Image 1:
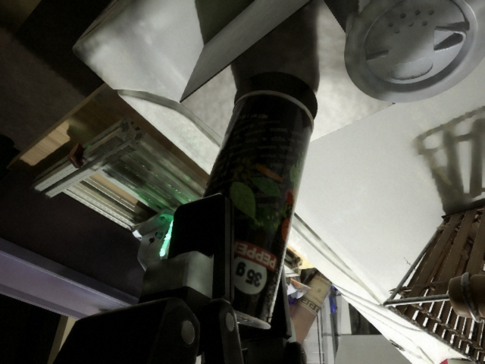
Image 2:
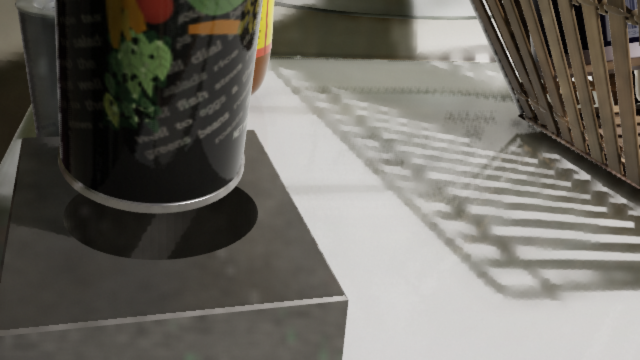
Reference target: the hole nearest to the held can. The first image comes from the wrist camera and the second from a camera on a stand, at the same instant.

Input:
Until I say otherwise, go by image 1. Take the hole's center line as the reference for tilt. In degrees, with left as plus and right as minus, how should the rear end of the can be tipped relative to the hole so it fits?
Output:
-5.3°
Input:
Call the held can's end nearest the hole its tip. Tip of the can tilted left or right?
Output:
Right
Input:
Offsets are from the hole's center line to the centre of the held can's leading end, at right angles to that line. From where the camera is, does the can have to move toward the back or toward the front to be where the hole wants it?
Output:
back
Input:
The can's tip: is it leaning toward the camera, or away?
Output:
toward
